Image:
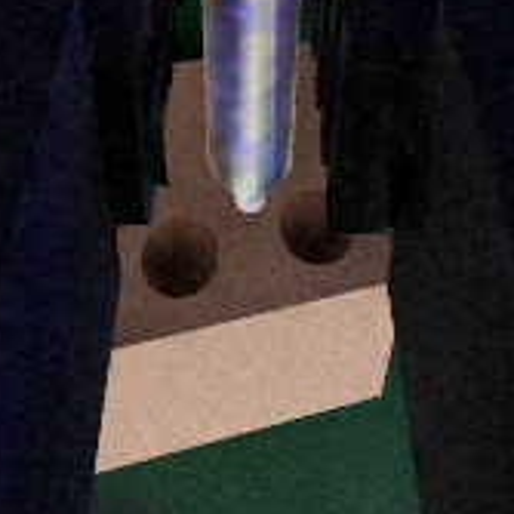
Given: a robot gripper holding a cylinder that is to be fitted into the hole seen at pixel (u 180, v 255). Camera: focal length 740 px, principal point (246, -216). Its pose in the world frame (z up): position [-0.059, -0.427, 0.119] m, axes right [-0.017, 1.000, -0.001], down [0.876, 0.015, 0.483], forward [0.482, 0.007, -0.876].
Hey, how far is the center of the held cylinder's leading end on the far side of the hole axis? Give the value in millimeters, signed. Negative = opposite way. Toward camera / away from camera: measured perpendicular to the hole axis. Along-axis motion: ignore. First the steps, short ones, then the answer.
Leading end at (249, 203), hole at (180, 255)
Gap along the axis ≈ 29.8 mm
Pushed straight in, it lands at (245, 319)
Its miss has a component of 66.8 px towards the camera
Scale that way ≈ 6.74 px/mm
Offset = 66.8 / 6.74 = 9.9 mm
Answer: -9.9
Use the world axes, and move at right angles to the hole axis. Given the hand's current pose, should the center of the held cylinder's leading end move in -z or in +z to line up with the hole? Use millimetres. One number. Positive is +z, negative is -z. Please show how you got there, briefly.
Move right ≈ -10.4 mm, along [0.00, 1.00, -0.05]
Move away from the camera ≈ 9.9 mm, along [0.00, -0.05, -1.00]
z: -10.4 × -0.05 + 9.9 × -1.0 = -9.4 mm
Answer: -9.4
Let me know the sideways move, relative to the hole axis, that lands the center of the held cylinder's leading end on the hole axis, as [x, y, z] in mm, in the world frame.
[0.0, -10.9, -9.4]
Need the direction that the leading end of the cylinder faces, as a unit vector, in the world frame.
[1.00, 0.02, -0.01]
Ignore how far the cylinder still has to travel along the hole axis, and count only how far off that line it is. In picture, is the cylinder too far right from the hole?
Yes
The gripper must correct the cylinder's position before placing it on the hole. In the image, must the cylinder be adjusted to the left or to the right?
To the left
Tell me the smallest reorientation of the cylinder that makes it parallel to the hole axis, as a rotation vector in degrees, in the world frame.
[0, -1, -1]
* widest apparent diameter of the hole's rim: 83 px
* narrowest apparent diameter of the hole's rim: 76 px
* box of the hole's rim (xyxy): [140, 216, 219, 298]
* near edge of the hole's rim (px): (179, 298)
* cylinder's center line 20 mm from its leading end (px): (250, 106)
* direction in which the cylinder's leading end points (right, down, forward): [0.00, 0.87, 0.49]
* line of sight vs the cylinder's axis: 31°
